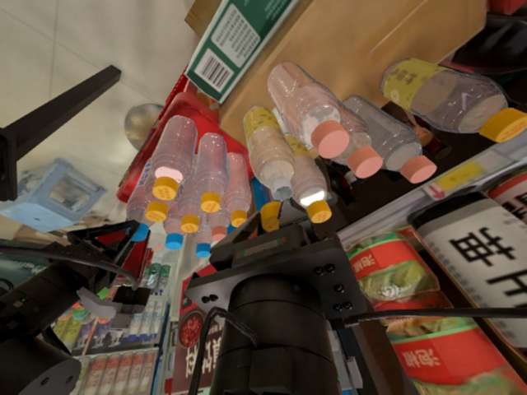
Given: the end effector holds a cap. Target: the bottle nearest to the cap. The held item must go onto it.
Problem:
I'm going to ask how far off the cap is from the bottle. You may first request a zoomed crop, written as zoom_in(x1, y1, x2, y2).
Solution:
zoom_in(220, 160, 320, 260)
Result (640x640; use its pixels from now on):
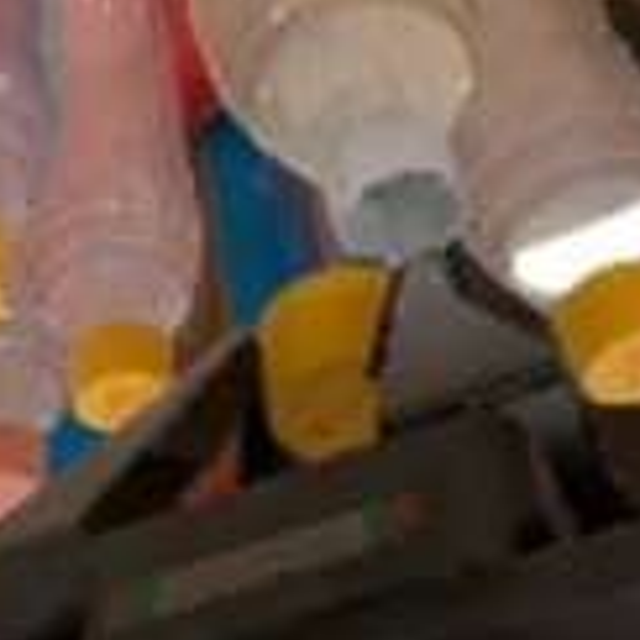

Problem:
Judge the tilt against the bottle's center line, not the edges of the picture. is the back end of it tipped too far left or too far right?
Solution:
left

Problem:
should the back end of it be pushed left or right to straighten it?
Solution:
right

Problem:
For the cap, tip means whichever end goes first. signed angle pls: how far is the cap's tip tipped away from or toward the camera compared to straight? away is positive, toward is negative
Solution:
+4°

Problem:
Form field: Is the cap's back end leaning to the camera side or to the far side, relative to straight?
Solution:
The back end leans 4° to the camera side.
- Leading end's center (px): (349, 328)
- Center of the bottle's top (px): (401, 219)
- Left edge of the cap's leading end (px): (261, 347)
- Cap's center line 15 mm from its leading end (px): (358, 398)
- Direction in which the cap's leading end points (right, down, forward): [-0.06, -0.70, 0.71]
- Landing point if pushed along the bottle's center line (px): (327, 244)
